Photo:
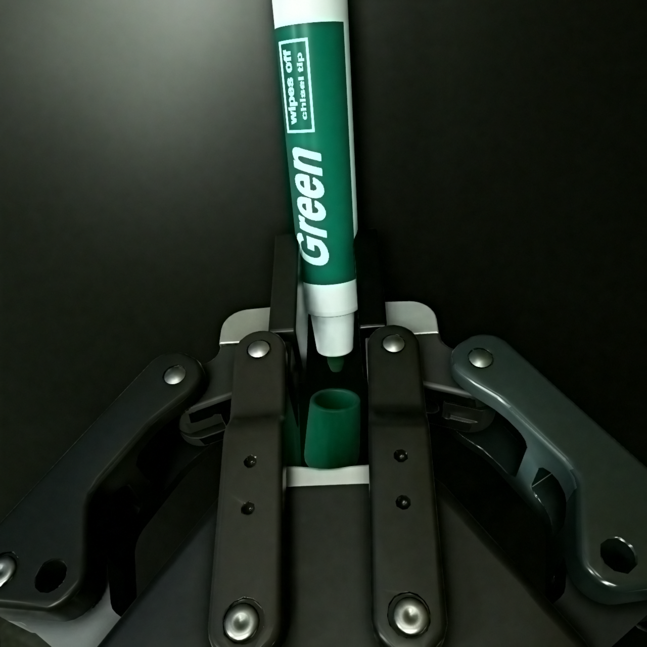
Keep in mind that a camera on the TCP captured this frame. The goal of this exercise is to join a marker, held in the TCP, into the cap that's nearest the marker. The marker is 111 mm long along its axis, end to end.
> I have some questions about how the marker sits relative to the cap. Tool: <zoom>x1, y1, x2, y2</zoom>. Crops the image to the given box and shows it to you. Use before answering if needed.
<zoom>190, 240, 420, 470</zoom>
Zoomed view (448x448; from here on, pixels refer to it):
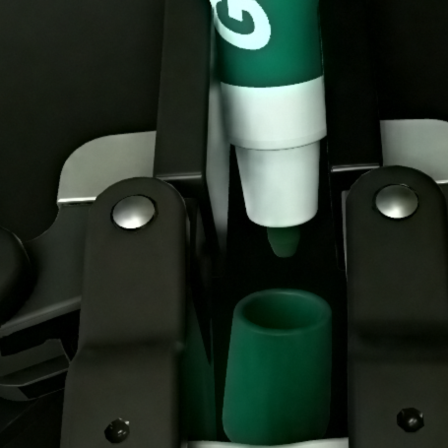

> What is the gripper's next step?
Swing the marker's rear end 4 degrees right, pivoting on its leading end. Move the marker 3.2 mm away from the camera. Then slide it straight in.
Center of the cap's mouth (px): [282, 309]
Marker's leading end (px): [285, 253]
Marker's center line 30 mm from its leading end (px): [272, 73]
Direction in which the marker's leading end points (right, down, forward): [0.07, 0.93, 0.37]
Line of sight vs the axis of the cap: 61 degrees
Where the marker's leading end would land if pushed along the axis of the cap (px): [285, 319]
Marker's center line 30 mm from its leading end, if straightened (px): [286, 71]
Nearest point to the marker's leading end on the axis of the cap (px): [282, 245]
